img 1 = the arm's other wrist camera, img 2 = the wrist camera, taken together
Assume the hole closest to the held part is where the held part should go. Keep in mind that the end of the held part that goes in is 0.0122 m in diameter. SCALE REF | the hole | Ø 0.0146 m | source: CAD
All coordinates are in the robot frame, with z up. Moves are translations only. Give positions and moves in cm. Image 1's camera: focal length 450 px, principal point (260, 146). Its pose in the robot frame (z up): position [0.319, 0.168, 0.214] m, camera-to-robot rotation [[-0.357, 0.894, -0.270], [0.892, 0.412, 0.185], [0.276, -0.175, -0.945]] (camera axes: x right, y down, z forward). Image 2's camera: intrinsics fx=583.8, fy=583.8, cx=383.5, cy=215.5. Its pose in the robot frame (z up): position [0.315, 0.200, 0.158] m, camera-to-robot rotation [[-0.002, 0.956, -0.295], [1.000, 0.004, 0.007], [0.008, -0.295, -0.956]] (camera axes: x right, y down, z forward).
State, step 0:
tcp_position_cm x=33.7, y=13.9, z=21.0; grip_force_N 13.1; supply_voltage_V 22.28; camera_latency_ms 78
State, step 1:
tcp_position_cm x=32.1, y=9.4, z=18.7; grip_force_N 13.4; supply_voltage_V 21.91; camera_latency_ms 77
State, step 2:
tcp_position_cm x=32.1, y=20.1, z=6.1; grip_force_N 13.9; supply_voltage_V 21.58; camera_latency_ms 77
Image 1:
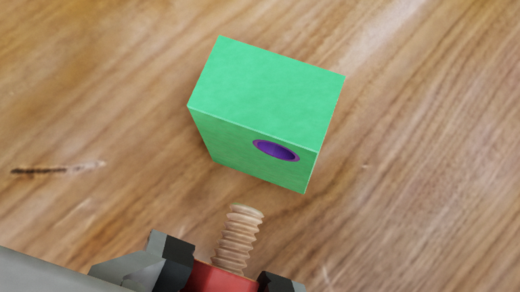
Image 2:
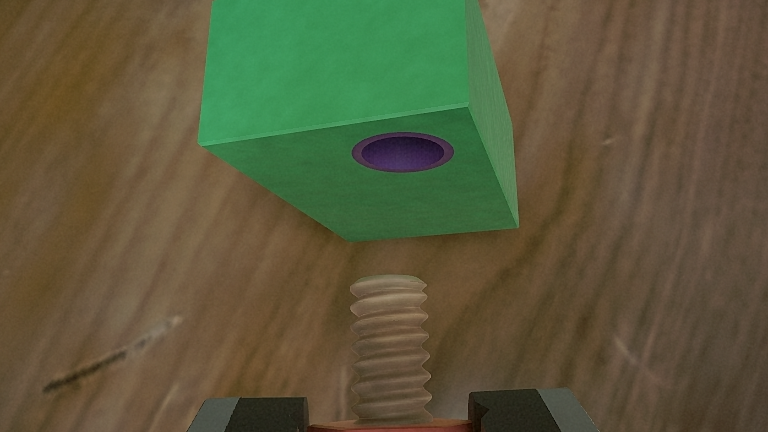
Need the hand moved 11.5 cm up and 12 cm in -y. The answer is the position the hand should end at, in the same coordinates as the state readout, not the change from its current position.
x=32.1, y=8.1, z=17.6
